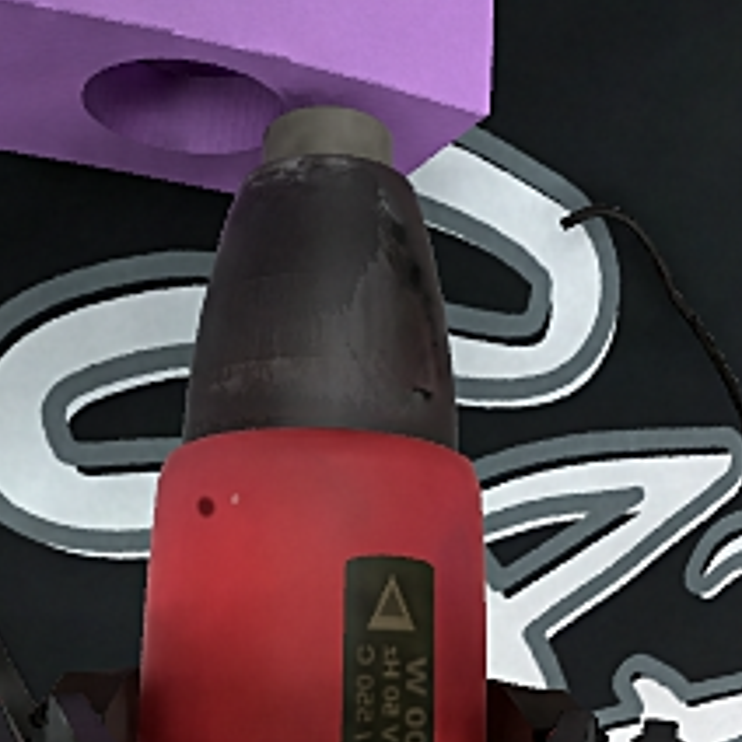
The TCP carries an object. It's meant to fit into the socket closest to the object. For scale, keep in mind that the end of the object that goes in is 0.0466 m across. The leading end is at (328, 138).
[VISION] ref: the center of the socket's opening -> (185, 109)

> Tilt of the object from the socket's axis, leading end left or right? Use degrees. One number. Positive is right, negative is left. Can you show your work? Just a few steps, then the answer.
Leading end at (328, 138)
50 mm back along its center line: (323, 328)
If it were straight, that would be at (308, 332)
The difference has a component of 13.0 px right
At about 4.34 px/mm, that's 13.0 / 4.34 = 3.0 mm
Its tail end leans asin(3.0 / 50) = 3° that way, so its leading end points left
So: -3

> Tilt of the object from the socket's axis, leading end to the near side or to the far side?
far side
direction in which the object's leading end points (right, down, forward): [0.03, -0.98, 0.19]
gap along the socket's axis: 5.5 mm
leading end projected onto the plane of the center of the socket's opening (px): (330, 118)
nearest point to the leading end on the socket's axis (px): (182, 129)
